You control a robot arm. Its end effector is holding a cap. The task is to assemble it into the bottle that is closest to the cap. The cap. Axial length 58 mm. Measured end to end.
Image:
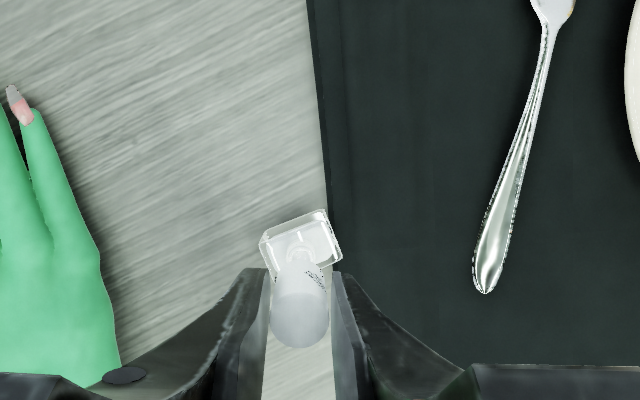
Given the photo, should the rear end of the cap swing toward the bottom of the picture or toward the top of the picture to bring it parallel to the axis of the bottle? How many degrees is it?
1 deg up
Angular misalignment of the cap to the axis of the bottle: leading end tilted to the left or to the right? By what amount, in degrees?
1 deg right
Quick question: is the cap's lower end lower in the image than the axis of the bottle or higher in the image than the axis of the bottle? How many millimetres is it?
2.0 mm higher
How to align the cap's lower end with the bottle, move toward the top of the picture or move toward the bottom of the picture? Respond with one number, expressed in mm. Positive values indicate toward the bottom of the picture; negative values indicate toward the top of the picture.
2.0
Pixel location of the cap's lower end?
(301, 259)
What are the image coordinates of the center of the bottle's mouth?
(301, 259)
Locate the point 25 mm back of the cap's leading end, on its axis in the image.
(300, 280)
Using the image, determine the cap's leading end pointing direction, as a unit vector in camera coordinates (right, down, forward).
[-0.03, -0.15, 0.99]
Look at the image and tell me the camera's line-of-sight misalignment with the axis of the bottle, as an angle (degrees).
15
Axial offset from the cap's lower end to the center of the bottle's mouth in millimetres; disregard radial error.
Unclear from nearly end-on: about 0 to 20 mm. A look from the side would help.
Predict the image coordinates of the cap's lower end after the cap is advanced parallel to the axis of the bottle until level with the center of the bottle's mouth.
(300, 254)
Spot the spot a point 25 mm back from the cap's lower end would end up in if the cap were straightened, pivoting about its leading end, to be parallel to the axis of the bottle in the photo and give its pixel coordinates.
(301, 278)
